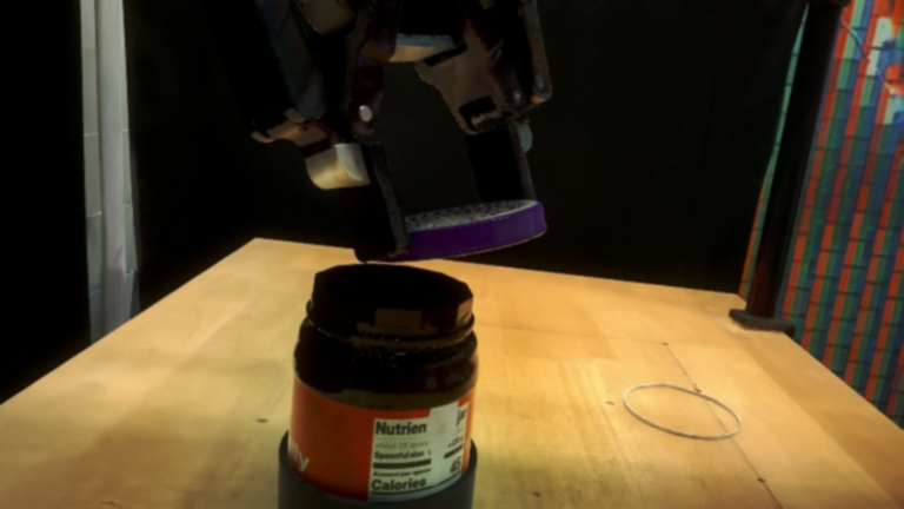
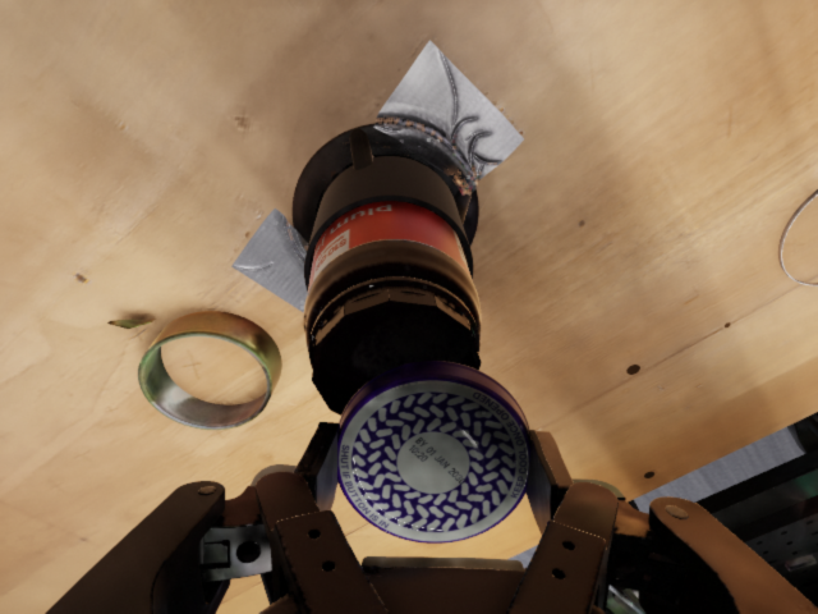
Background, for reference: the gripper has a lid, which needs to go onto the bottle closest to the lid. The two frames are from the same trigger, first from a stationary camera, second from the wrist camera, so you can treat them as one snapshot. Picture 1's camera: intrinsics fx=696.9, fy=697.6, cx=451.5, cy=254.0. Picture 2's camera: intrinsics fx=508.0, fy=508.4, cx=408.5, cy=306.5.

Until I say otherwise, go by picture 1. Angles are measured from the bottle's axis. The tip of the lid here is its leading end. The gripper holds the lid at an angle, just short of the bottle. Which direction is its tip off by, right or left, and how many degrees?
Right, 15 degrees

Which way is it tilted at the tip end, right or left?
right

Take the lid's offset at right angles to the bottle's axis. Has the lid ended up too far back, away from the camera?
No

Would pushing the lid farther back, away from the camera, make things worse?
No

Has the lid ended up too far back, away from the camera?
No

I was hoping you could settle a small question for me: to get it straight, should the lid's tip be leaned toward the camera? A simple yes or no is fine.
No

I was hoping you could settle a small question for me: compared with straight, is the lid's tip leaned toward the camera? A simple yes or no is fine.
Yes

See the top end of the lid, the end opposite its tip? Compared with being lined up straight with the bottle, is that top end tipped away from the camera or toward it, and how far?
Away from the camera, 5 degrees.

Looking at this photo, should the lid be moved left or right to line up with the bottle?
It should be moved left.

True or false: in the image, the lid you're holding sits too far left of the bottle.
False
